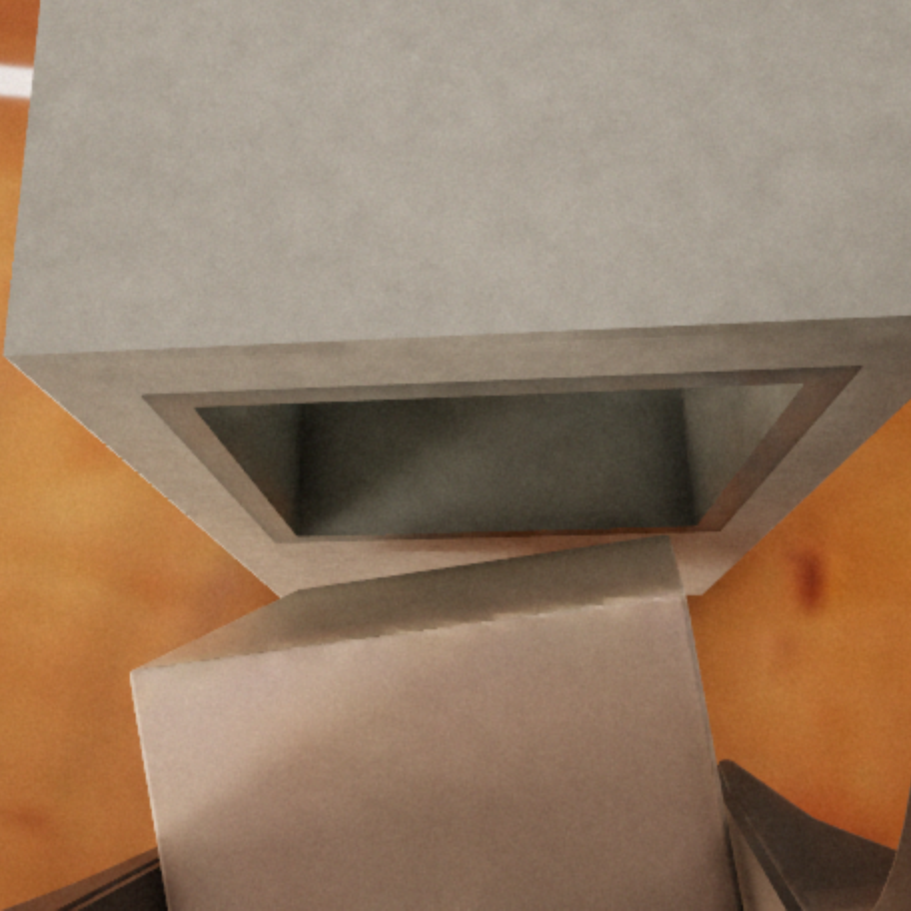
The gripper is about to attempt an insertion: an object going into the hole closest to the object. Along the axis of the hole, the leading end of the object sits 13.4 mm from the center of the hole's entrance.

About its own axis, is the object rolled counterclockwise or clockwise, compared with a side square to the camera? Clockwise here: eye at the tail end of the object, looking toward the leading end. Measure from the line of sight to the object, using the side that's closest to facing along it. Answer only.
Counterclockwise
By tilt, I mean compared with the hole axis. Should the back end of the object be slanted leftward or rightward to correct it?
It should be slanted leftward.
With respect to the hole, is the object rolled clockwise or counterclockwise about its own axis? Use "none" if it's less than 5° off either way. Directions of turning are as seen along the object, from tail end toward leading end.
Counterclockwise
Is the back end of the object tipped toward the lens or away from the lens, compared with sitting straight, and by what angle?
Away from the lens, 17°
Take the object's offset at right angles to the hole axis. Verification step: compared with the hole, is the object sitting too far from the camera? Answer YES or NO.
YES
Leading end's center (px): (441, 591)
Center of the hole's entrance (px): (491, 477)
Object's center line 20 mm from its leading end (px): (468, 747)
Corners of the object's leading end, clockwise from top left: (126, 671), (295, 589), (669, 533), (686, 594)
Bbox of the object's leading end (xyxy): [126, 533, 686, 671]
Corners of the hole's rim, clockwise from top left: (192, 407), (804, 383), (696, 526), (297, 536)
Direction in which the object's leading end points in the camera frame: [-0.17, -0.98, 0.03]
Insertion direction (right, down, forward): [0.00, -0.95, 0.31]
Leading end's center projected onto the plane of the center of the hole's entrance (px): (438, 489)
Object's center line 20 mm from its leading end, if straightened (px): (444, 754)
